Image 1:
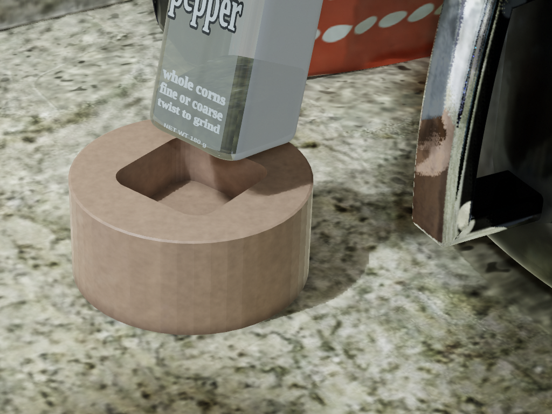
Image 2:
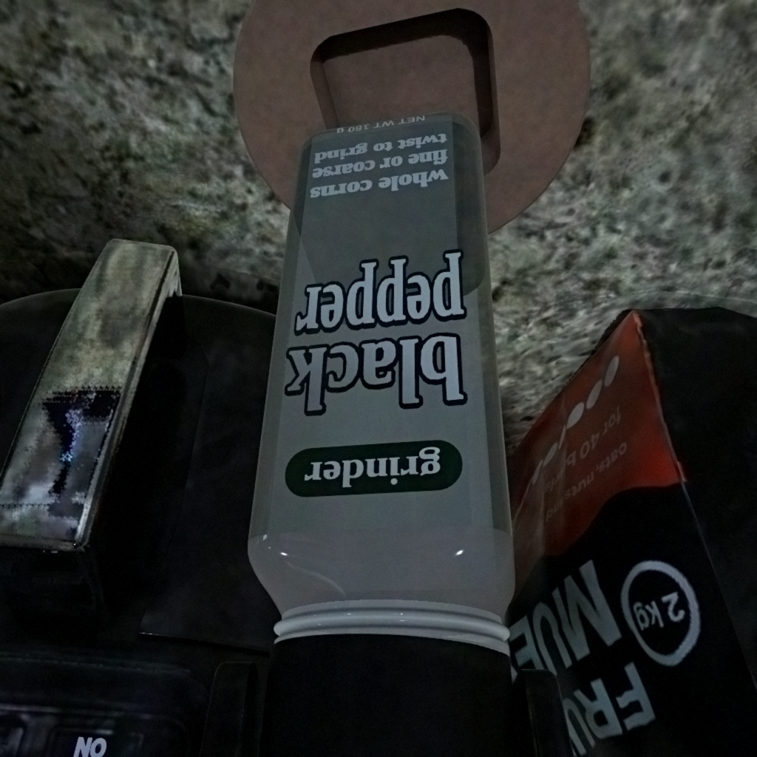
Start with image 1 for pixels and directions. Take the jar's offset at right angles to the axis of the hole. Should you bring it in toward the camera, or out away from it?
In toward the camera
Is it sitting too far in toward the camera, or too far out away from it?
Too far out away from it
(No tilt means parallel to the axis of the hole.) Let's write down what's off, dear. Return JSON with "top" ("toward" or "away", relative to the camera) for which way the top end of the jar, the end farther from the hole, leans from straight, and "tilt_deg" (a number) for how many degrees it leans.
{"top": "away", "tilt_deg": 6}
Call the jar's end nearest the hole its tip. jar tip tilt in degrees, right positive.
-9
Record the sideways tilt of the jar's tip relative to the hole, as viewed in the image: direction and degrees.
Left, 9°
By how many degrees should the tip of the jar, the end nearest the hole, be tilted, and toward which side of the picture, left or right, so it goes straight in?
9° to the right
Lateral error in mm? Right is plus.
12.8 mm
